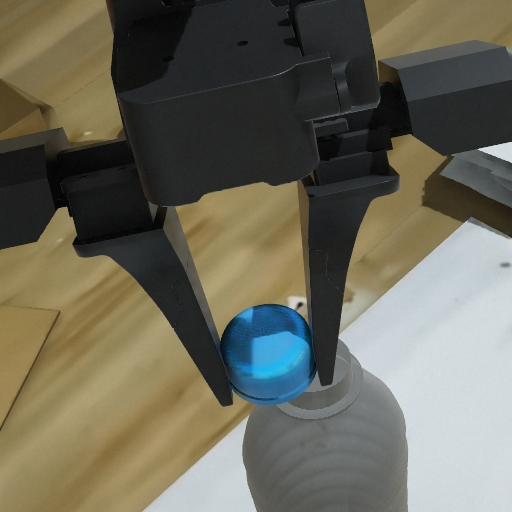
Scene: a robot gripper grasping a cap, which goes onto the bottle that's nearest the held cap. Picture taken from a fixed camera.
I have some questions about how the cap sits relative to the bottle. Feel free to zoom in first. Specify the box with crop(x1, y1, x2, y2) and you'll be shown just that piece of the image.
crop(160, 190, 460, 490)
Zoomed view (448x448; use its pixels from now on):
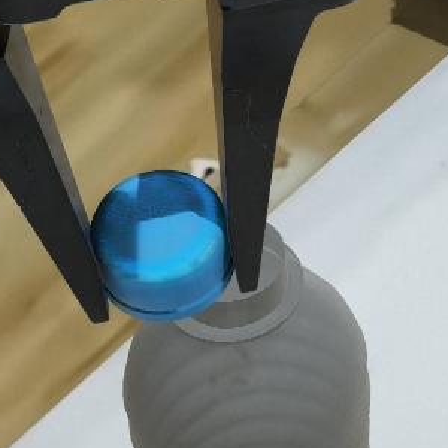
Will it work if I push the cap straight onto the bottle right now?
Not yet. Swing the cap's rear end 4° farther from the camera, pivoting on its bottom. Shift the cap 14.5 mm right and 1.1 mm farther from the camera. Then push it straight on.
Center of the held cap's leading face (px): (166, 262)
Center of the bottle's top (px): (229, 256)
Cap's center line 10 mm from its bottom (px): (159, 238)
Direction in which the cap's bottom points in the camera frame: [0.17, 0.64, 0.75]
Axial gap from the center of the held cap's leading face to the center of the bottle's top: 4.1 mm
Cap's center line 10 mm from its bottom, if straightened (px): (159, 235)
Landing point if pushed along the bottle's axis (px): (169, 273)
